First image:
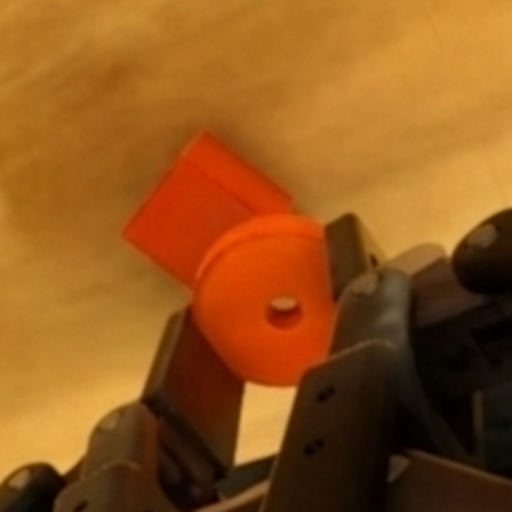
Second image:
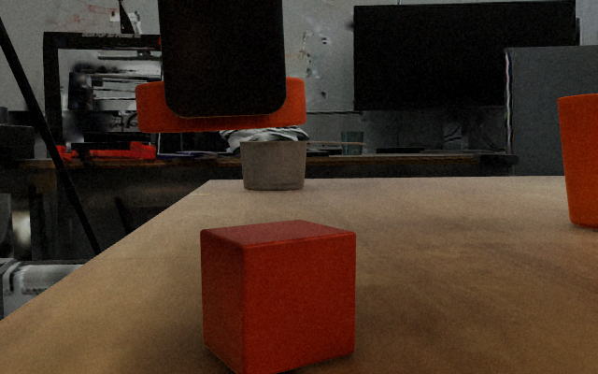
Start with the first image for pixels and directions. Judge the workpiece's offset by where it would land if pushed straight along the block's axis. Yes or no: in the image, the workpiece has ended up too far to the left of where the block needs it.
No

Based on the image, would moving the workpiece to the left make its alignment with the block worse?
No

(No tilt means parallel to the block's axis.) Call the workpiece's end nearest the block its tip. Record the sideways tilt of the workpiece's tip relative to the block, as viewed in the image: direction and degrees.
Left, 4°

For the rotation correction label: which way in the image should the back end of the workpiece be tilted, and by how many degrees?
Left, 4°

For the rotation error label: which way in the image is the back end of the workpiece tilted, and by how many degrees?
Right, 4°
